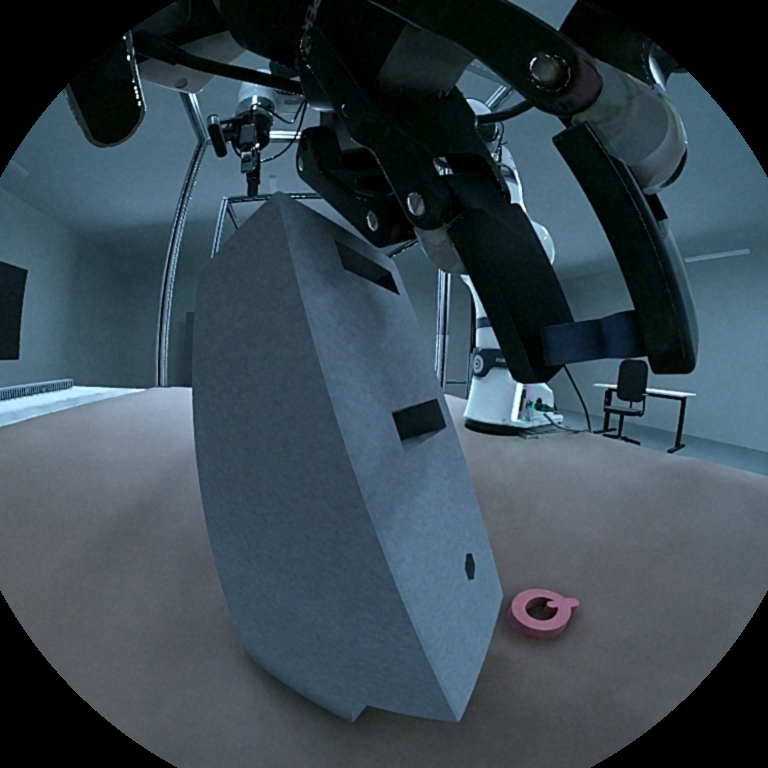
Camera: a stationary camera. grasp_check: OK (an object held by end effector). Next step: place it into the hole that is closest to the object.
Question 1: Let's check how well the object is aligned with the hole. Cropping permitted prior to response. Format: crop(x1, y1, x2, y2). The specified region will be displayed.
crop(250, 150, 690, 590)
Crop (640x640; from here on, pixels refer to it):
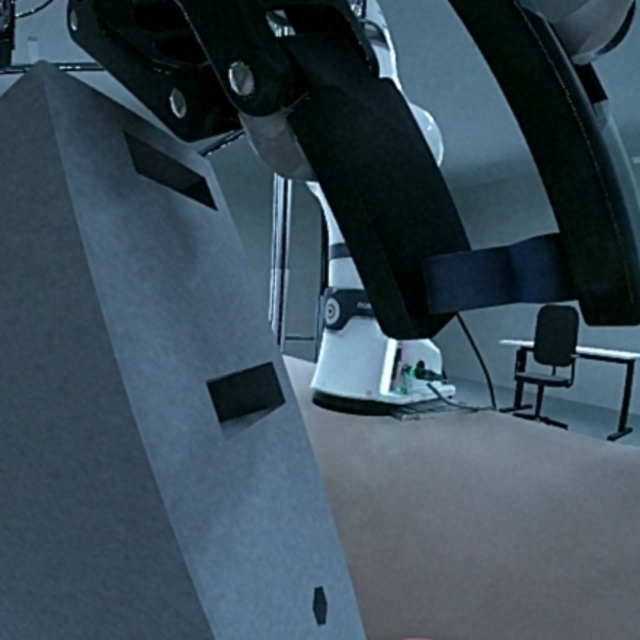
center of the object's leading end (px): (425, 286)
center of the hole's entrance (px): (253, 394)
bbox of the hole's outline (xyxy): [205, 361, 286, 441]
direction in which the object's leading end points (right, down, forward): [-0.92, 0.13, 0.37]
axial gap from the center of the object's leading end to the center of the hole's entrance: 34 mm
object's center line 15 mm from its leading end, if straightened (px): (517, 250)
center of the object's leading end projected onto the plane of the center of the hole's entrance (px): (221, 363)
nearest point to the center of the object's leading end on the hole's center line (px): (437, 330)
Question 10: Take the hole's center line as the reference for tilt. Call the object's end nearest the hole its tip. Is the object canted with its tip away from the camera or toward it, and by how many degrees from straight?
Tip toward the camera, 6.3°
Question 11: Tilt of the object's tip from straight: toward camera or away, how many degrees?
Toward, 6.3°
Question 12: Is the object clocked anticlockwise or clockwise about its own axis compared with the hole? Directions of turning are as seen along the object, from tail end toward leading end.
anticlockwise
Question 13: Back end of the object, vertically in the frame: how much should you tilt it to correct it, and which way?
11.8°, up
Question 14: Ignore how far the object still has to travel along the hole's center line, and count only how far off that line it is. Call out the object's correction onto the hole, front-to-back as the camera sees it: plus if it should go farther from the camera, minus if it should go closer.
+9 mm
